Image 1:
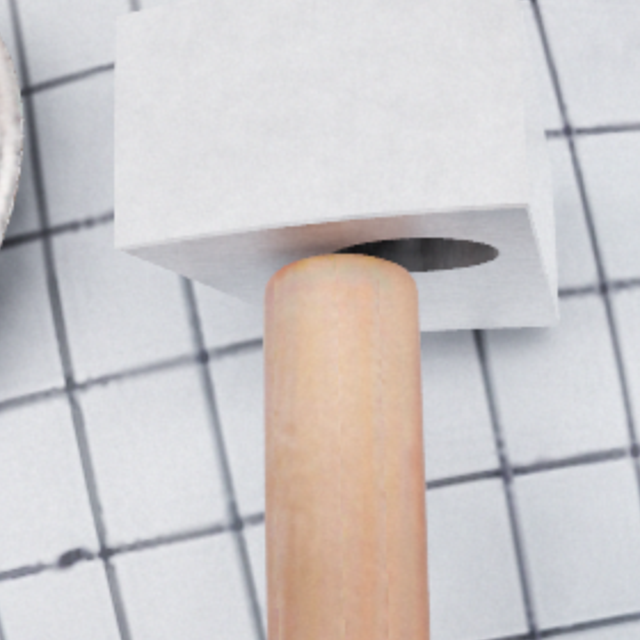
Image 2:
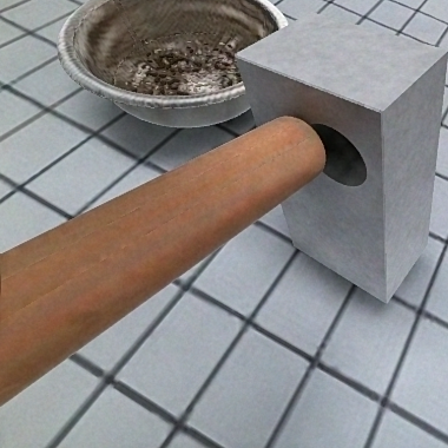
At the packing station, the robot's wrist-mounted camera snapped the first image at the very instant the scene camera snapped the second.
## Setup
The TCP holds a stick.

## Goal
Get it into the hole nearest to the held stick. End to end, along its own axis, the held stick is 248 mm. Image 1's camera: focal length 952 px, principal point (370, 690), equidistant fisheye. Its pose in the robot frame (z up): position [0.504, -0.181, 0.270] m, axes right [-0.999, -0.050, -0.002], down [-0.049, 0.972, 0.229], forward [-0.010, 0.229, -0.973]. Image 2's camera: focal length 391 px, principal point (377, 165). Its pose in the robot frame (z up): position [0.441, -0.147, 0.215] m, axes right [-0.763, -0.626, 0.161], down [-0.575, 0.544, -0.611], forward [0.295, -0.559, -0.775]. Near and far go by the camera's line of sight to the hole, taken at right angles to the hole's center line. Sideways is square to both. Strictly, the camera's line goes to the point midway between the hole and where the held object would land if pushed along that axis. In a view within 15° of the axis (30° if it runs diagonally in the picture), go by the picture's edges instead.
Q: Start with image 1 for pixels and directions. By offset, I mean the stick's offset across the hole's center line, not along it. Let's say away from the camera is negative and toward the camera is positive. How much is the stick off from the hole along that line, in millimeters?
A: -1.2 mm

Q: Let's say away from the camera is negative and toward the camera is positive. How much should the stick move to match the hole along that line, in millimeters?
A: +1.2 mm

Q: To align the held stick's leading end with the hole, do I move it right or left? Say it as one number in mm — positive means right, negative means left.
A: +13.2

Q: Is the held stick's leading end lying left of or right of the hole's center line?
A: left

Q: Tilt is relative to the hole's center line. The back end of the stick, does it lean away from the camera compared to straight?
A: No
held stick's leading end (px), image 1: (339, 276)
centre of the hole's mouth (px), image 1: (413, 256)
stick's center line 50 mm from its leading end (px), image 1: (345, 551)
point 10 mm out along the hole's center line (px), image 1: (415, 310)
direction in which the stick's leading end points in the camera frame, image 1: [-0.03, -1.00, -0.01]
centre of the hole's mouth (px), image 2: (333, 156)
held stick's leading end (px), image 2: (301, 145)
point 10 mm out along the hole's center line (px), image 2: (316, 172)
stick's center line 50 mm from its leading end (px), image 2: (185, 214)
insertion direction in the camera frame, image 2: [0.56, -0.59, 0.58]
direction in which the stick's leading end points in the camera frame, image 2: [0.52, -0.44, 0.74]
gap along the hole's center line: 3.1 mm
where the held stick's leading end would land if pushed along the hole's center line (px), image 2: (306, 140)
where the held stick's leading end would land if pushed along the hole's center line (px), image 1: (339, 260)
